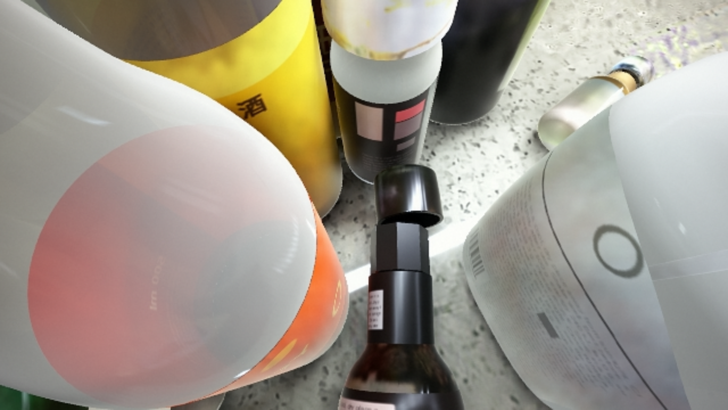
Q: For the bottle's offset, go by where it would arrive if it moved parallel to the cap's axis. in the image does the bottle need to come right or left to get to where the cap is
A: right
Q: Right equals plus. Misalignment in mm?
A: -6.0 mm
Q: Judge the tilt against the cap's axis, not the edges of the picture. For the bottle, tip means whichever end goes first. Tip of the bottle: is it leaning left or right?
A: Right.
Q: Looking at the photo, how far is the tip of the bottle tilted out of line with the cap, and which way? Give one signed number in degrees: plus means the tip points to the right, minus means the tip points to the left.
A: 5°
